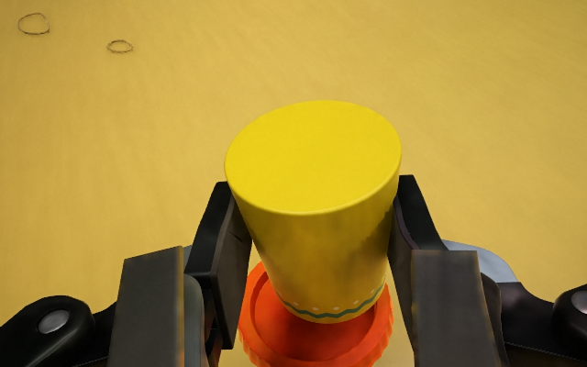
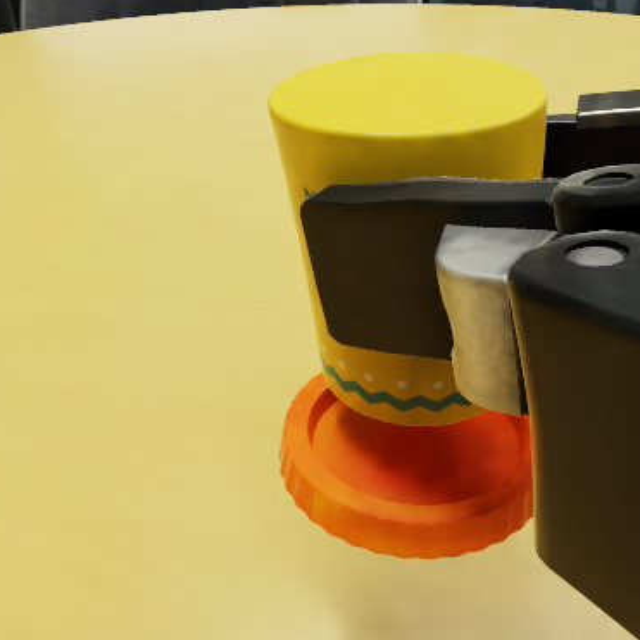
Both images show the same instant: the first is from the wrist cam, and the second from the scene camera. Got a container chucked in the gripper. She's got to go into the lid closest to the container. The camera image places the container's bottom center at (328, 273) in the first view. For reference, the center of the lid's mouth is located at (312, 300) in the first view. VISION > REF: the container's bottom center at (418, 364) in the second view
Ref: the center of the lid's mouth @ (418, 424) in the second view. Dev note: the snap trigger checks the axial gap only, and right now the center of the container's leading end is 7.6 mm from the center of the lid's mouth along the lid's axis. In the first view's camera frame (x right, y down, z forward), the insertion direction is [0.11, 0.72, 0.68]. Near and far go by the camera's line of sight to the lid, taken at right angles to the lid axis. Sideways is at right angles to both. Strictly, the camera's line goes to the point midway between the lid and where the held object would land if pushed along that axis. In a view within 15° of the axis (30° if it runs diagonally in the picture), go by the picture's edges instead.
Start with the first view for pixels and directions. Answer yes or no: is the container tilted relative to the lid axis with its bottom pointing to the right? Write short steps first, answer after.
Bottom at (328, 273)
30 mm back along its center line: (318, 205)
If it were straight, that would be at (322, 205)
The difference has a component of 3.1 px to the left
At about 3.82 px/mm, that's 3.1 / 3.82 = 0.8 mm
Its rear end leans asin(0.8 / 30) = 2° that way, so its bottom points to the right
Answer: yes

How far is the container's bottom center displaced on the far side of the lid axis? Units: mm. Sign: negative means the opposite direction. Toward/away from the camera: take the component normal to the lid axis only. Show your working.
The first view: bottom at (328, 273), lid at (312, 300)
The second view: bottom at (418, 364), lid at (418, 424)
Let g be the gap along the axis, d the offset away from the first view's camera, and s the offset to the right in the first view
s ≈ 6.0 mm
In the first view it looks 7.1 mm out along the axis: 0.54 g + 0.84 d - 0.03 s = 7.1
In the second view it looks 10.3 mm out along the axis: 0.79 g + 0.28 d + 0.55 s = 10.3
Solving: g = 7.5 mm, d = 3.8 mm
Answer: 3.8

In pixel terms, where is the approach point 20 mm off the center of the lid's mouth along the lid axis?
(306, 260)

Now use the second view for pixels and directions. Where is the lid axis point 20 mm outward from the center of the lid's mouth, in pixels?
(423, 324)

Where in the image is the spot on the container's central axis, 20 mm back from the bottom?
(417, 261)

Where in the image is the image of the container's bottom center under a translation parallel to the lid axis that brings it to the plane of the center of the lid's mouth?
(416, 399)

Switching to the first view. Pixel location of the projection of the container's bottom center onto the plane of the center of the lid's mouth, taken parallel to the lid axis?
(330, 287)

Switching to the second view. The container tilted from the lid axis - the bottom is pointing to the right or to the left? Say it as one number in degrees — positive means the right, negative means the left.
1

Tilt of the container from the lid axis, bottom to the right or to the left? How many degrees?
right, 1°
